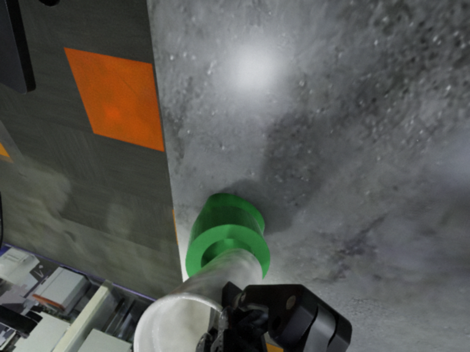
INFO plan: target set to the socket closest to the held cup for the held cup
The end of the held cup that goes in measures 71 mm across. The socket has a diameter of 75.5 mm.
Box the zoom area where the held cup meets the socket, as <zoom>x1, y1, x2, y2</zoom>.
<zoom>140, 172, 320, 352</zoom>
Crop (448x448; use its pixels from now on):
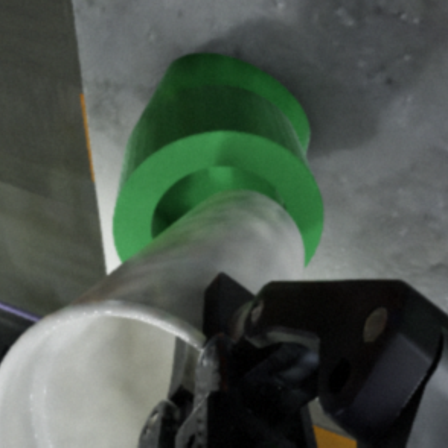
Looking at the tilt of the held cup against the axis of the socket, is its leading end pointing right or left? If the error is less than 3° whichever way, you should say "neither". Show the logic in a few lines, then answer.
Leading end at (243, 249)
50 mm back along its center line: (217, 296)
If it were straight, that would be at (255, 325)
The difference has a component of 34.1 px left
At about 2.27 px/mm, that's 34.1 / 2.27 = 15.0 mm
Its tail end leans asin(15.0 / 50) = 17° that way, so its leading end points right
Answer: right
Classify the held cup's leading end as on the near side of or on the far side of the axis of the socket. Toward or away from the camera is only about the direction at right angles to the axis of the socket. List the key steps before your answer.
Leading end at (243, 249), socket at (220, 226)
Gap along the axis ≈ 17.8 mm
Pushed straight in, it lands at (239, 227)
Its miss has a component of 4.2 px to the far side
Scale that way ≈ 1.53 px/mm
Offset = 4.2 / 1.53 = 2.7 mm
Answer: far side
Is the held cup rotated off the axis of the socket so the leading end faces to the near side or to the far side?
far side
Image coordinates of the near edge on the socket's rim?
(211, 167)
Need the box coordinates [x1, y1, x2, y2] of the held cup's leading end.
[184, 188, 304, 310]
